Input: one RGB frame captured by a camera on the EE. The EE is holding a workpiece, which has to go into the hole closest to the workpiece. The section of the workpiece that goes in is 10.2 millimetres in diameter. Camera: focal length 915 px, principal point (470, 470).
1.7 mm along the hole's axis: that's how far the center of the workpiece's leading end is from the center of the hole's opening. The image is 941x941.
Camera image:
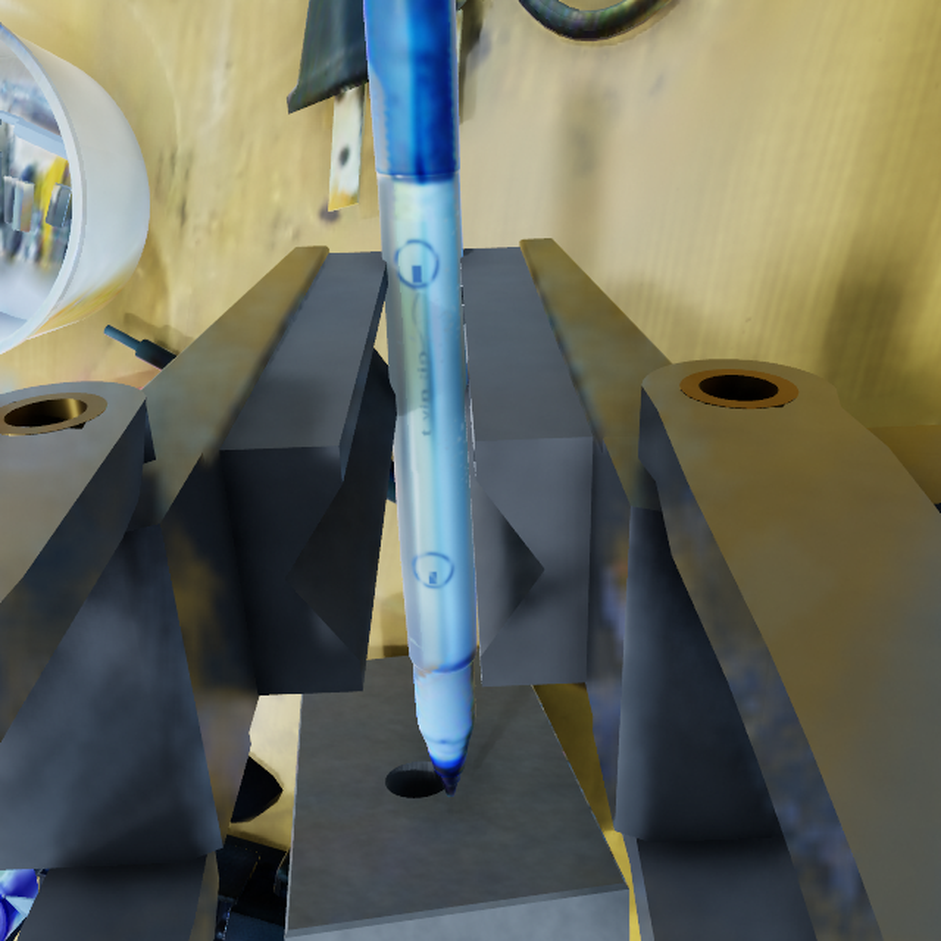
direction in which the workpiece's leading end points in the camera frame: [0.03, 0.90, 0.43]
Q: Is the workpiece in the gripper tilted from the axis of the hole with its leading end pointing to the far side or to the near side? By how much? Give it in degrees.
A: 12° to the far side
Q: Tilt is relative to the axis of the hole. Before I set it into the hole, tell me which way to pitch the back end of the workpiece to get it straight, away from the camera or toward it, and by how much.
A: Away from the camera by 12°
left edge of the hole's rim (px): (385, 781)
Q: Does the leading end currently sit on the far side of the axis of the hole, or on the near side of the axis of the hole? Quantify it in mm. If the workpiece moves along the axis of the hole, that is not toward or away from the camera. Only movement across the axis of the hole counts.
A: 8.4 mm to the near side
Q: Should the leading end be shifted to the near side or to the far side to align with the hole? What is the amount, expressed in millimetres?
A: 8.4 mm to the far side
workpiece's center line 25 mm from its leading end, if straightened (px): (442, 651)
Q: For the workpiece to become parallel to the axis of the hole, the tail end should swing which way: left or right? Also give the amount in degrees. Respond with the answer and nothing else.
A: 0°
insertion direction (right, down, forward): [0.04, 0.97, 0.23]
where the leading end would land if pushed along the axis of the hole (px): (451, 805)
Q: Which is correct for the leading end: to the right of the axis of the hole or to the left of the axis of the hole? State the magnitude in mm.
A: 5.2 mm right
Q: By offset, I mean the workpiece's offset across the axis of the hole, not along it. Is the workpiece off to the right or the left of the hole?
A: It's off to the right.
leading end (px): (450, 796)
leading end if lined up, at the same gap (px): (417, 770)
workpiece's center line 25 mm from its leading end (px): (444, 669)
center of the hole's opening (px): (418, 779)
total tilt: 12°
